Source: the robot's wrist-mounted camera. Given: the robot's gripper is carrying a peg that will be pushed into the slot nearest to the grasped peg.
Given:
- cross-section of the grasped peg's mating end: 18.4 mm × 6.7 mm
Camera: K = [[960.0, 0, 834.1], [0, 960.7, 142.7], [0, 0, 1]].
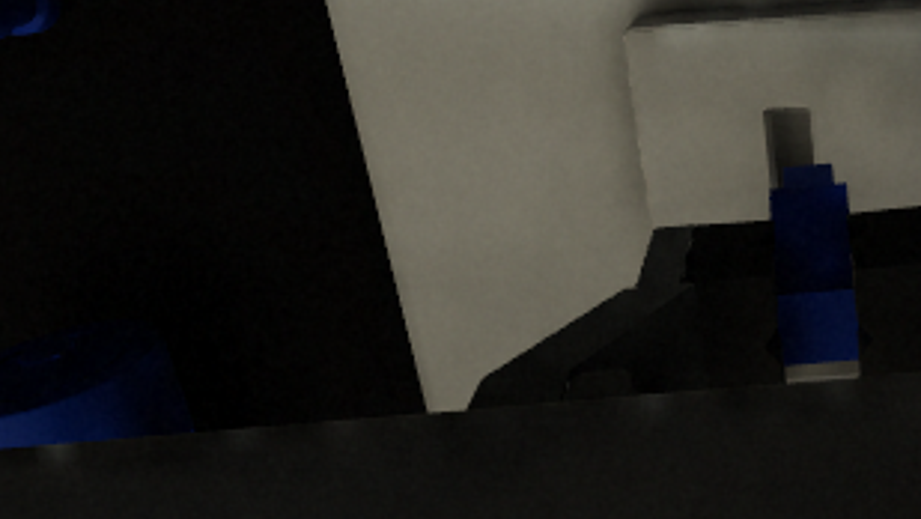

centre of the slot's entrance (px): (791, 164)
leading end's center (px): (813, 225)
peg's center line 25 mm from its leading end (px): (818, 327)
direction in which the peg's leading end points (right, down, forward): [-0.04, -0.39, 0.92]
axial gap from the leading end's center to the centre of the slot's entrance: 2.5 cm
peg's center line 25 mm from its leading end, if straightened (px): (804, 314)
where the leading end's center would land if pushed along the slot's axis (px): (819, 162)
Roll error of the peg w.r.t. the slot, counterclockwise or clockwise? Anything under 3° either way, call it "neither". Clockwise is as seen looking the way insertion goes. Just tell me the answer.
neither
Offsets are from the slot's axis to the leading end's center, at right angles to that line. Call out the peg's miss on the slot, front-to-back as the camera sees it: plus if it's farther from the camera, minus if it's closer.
-1 mm
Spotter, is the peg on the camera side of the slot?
Yes
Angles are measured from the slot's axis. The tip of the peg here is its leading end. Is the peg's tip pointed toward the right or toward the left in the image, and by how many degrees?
Toward the left, 4°
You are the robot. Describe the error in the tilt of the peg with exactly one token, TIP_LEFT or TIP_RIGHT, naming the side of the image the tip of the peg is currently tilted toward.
TIP_LEFT
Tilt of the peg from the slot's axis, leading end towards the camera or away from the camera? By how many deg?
towards, 4°
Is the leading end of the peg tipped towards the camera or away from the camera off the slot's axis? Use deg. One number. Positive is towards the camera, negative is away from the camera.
4
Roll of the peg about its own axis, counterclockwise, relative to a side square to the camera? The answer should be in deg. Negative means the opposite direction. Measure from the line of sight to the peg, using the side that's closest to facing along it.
2
